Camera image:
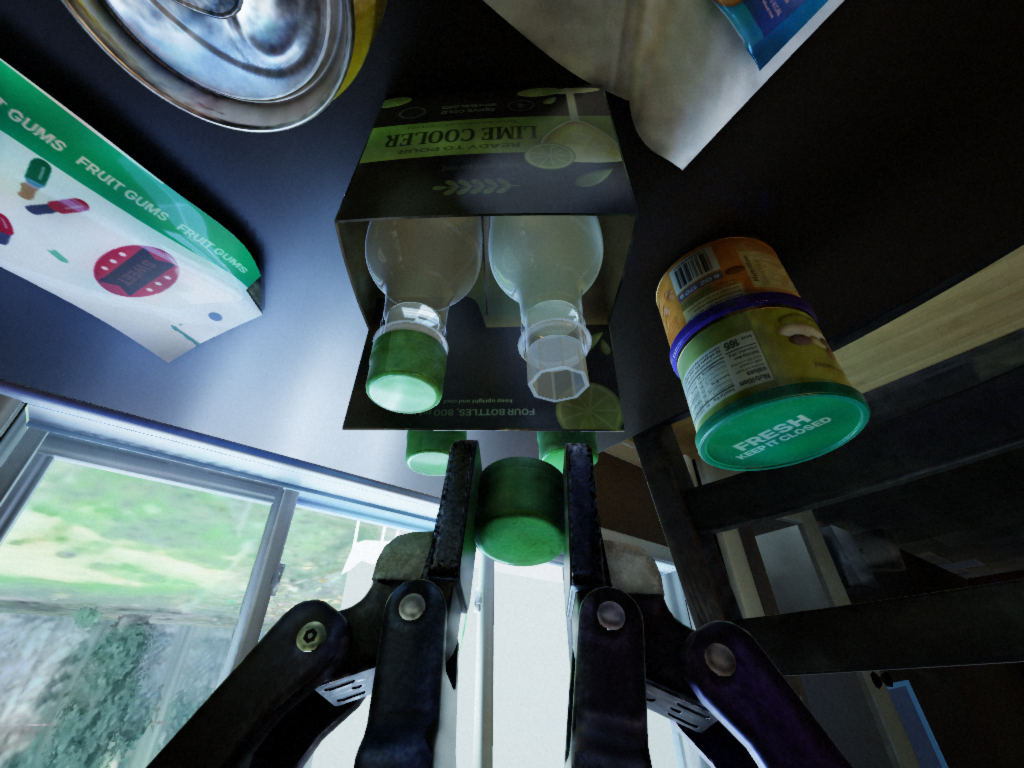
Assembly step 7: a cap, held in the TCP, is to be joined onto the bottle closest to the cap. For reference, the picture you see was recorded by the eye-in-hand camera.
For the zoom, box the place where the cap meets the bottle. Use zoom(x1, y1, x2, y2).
zoom(400, 320, 700, 620)
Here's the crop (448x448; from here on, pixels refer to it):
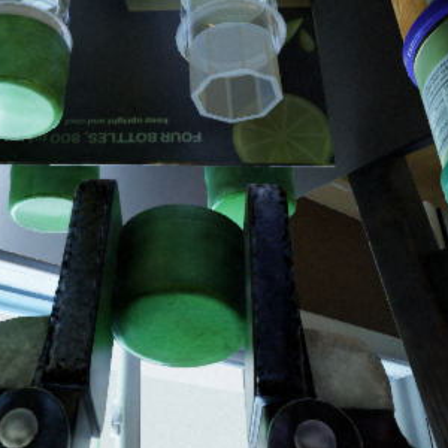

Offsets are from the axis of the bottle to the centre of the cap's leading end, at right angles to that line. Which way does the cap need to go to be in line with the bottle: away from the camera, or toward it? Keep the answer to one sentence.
It needs to go away from the camera.

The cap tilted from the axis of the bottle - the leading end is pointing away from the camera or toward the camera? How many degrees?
away, 17 degrees

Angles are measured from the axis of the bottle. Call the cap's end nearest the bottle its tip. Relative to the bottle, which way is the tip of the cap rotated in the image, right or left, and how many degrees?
Right, 3 degrees

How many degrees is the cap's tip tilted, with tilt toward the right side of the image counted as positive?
3°

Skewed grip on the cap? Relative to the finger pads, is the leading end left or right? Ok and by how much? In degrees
0 degrees

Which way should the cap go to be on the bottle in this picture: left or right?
right

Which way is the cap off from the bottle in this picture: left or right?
left
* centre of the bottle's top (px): (237, 97)
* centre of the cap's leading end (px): (182, 250)
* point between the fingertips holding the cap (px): (183, 212)
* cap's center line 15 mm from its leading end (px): (179, 318)
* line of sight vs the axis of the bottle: 54 degrees
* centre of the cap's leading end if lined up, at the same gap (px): (252, 250)
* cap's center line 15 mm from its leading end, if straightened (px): (185, 329)
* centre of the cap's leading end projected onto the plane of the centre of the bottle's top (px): (177, 95)
